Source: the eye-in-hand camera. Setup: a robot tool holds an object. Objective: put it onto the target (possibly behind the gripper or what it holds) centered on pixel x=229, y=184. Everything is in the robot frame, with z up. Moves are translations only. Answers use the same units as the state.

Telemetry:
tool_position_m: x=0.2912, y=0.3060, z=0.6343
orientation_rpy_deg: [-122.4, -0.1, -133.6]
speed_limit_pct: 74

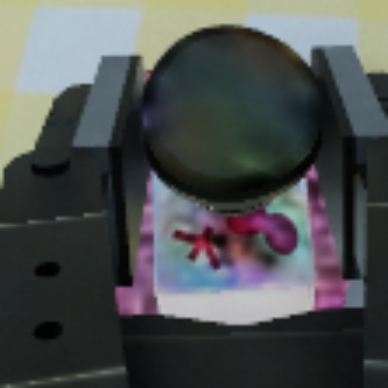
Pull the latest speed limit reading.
74%
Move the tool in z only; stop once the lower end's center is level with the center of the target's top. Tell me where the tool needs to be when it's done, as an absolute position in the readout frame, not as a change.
x=0.2912, y=0.3060, z=0.6221
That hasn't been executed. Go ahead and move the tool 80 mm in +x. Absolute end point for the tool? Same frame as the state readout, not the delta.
x=0.3712, y=0.3060, z=0.6343
